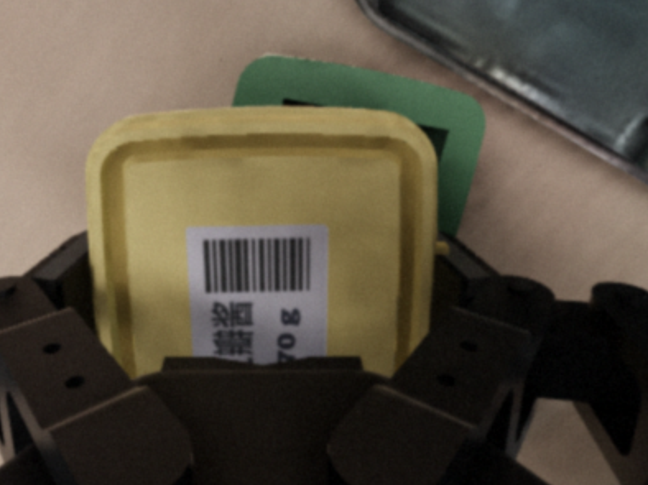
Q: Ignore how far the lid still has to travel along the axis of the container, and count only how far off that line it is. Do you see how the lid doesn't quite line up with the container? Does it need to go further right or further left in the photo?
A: It needs to go further right.

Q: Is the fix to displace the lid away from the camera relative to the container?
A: No

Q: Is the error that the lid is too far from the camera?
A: Yes

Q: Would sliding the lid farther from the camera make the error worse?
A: Yes

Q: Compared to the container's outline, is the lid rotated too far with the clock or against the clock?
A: against
